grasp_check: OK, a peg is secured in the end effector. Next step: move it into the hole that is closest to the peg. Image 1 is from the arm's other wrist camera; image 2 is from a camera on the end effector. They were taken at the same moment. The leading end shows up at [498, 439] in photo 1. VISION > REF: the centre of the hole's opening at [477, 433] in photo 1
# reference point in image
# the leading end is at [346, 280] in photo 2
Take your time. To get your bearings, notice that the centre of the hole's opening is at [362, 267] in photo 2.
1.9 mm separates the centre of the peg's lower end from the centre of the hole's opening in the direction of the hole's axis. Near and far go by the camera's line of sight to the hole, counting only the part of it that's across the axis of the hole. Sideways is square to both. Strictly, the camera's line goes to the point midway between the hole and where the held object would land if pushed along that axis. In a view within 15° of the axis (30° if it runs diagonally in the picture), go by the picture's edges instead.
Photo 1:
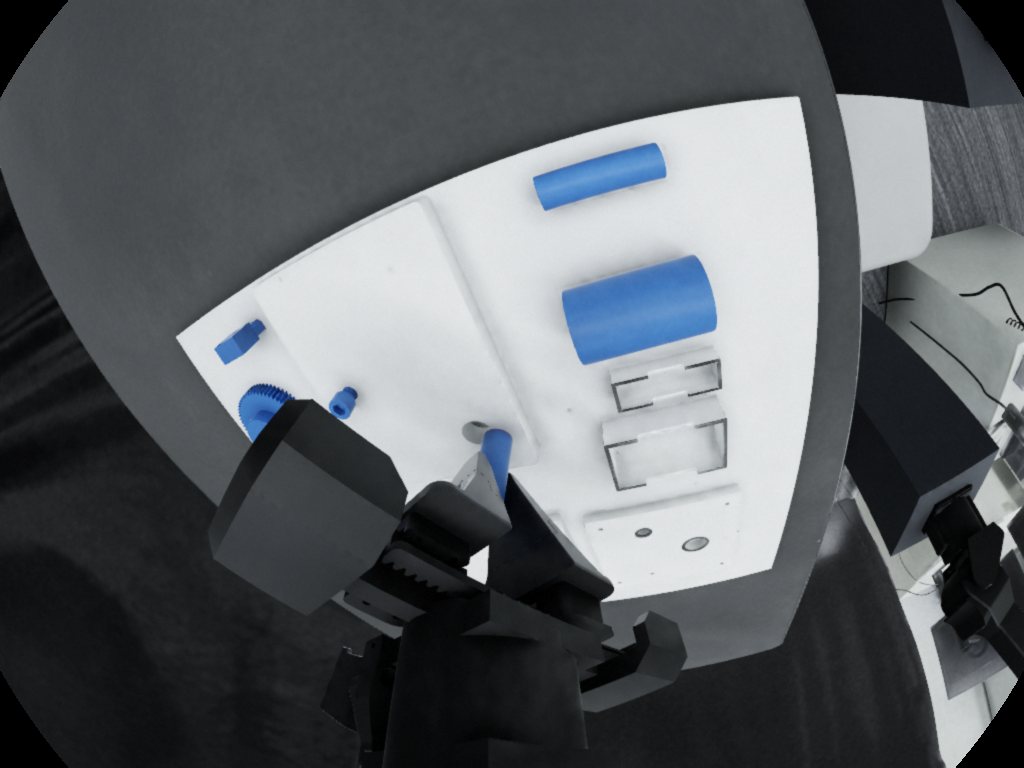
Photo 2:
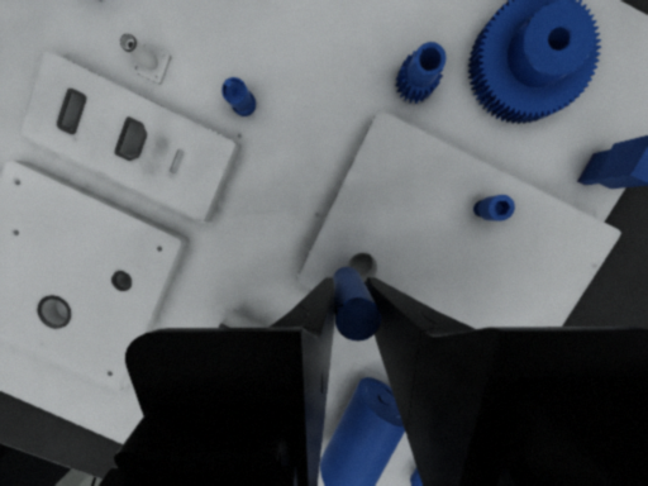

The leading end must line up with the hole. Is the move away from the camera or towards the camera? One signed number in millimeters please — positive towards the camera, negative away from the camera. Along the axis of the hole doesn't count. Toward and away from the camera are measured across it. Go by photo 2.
2.4

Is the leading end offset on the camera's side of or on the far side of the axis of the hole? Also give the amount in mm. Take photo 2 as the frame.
far side, 2.4 mm

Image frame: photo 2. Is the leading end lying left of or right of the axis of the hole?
left

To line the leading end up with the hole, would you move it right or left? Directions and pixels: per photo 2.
right

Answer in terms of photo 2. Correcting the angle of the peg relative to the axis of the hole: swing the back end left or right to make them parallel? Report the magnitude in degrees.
left, 1°

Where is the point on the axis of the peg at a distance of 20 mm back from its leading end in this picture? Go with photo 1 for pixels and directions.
[492, 466]

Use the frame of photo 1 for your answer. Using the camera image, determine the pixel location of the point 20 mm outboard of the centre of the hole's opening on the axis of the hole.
[470, 460]

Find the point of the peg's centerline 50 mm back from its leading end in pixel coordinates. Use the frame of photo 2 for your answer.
[359, 319]

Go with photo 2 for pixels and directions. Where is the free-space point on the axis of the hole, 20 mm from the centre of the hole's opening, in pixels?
[368, 276]

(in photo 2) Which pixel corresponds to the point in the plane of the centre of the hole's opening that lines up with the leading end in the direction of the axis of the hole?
[346, 279]

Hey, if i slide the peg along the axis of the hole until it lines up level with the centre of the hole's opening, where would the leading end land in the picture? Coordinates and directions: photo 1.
[498, 436]
